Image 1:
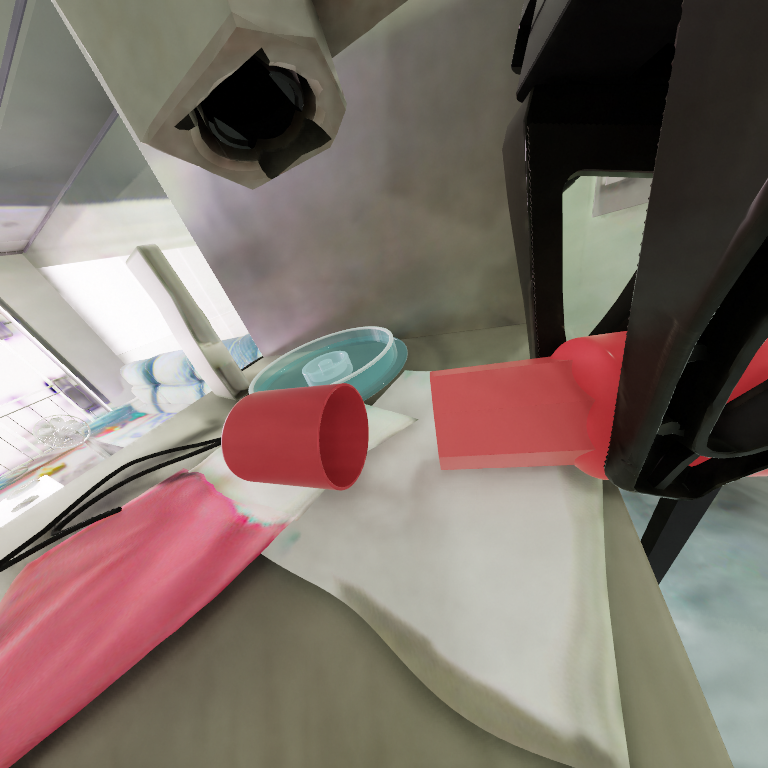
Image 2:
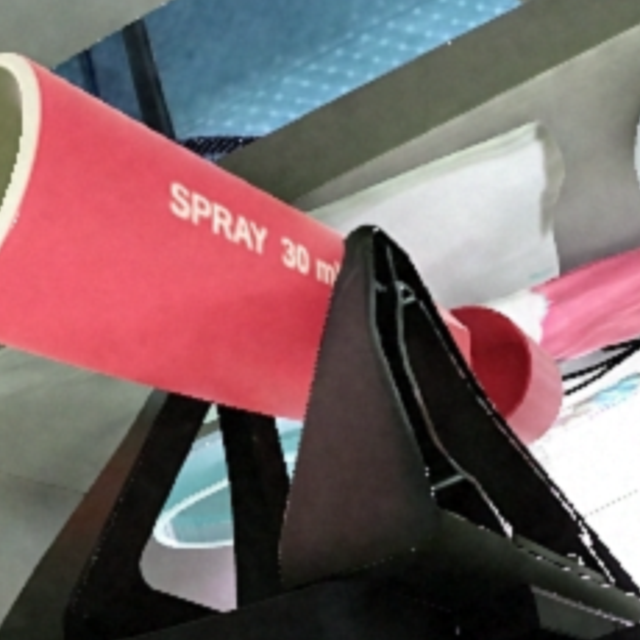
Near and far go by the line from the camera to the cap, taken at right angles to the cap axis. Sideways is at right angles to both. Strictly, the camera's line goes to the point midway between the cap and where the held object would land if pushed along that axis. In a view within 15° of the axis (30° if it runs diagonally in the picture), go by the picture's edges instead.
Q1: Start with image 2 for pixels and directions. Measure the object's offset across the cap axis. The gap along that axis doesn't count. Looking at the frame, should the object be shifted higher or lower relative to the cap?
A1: Higher
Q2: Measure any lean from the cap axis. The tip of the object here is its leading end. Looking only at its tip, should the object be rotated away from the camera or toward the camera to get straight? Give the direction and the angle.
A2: Away from the camera, 6°
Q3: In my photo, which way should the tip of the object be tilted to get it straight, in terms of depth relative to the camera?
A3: Away from the camera
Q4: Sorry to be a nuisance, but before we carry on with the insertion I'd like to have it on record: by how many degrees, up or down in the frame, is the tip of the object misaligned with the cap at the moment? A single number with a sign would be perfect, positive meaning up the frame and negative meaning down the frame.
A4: +5°
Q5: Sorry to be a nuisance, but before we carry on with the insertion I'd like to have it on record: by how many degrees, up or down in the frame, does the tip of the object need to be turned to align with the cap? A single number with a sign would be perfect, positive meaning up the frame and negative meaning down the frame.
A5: -5°
